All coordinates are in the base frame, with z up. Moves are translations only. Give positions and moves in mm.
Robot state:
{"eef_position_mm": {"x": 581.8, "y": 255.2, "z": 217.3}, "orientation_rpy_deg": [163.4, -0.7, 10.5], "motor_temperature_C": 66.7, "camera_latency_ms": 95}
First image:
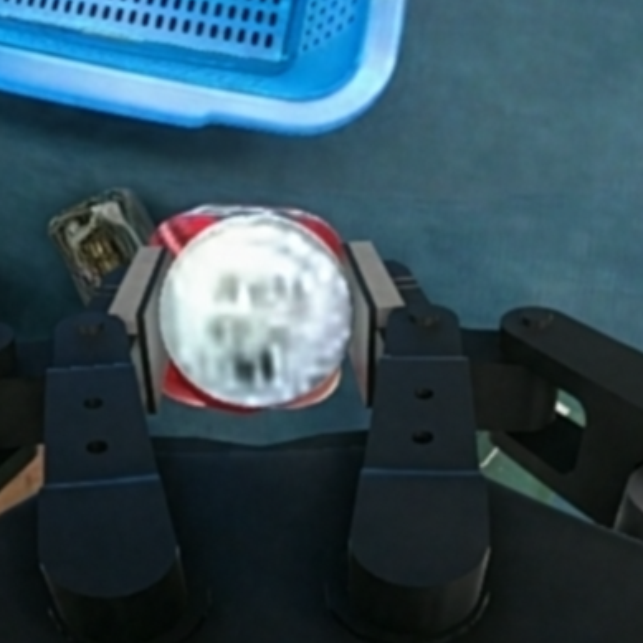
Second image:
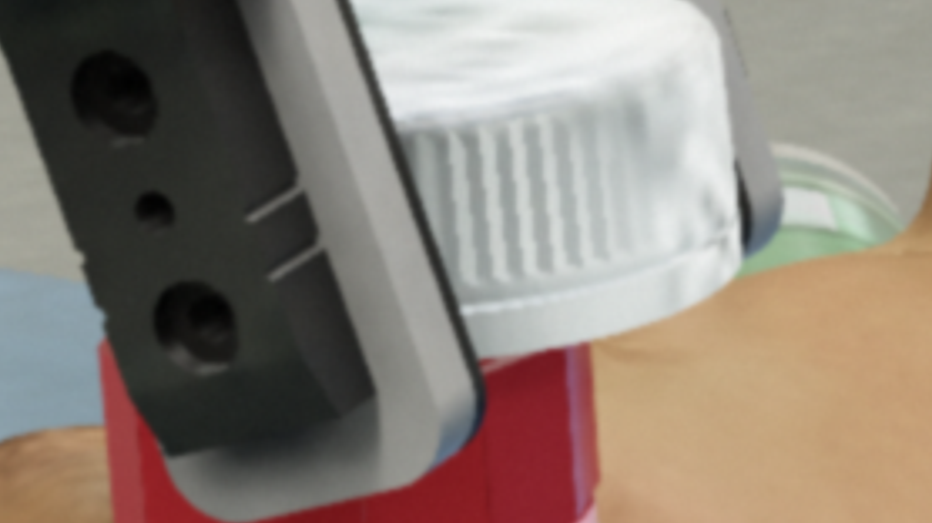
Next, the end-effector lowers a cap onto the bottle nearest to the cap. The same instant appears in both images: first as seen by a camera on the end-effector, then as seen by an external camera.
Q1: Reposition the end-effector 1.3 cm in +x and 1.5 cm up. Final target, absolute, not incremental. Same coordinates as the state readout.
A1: {"x": 594.8, "y": 255.2, "z": 232.3}
